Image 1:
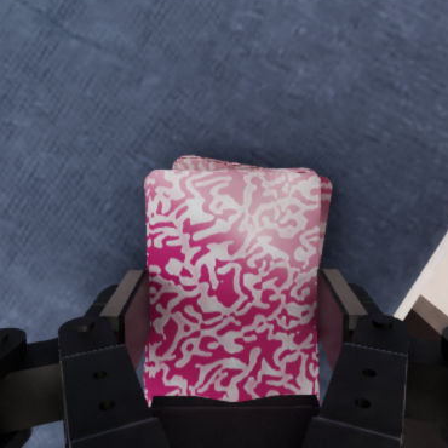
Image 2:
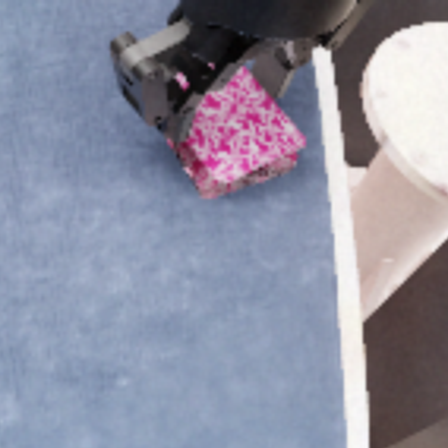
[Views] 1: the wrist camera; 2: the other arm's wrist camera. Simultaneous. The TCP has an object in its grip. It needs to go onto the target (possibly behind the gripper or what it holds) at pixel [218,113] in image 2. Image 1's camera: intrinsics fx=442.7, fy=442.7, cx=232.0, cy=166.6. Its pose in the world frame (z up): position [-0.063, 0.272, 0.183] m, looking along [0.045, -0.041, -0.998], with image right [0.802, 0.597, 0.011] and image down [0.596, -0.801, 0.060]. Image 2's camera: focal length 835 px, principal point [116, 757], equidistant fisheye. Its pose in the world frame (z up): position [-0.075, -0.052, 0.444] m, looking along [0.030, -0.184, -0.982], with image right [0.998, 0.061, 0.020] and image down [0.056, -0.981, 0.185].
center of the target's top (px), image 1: [236, 286]
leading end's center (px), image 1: [235, 294]
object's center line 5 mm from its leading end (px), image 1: [236, 299]
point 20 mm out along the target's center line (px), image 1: [237, 307]
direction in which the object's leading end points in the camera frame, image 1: [-0.01, -0.06, 1.00]
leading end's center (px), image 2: [219, 108]
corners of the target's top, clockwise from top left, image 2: [136, 73], [228, 46], [301, 159], [206, 188]
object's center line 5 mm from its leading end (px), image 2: [220, 104]
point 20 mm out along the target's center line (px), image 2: [222, 95]
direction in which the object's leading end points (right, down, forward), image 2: [-0.02, -0.19, 0.98]
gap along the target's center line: 6.2 mm
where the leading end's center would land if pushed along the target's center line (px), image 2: [218, 114]
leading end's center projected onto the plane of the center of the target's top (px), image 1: [235, 288]
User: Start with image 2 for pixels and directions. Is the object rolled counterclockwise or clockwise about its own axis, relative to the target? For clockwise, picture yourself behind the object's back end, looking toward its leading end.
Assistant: counterclockwise
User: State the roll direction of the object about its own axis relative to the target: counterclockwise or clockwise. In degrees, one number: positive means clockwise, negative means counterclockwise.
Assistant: -10
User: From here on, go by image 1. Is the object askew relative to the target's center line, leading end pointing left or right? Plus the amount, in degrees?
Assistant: 0°
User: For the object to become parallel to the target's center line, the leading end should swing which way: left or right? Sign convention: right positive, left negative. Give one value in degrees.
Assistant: 0
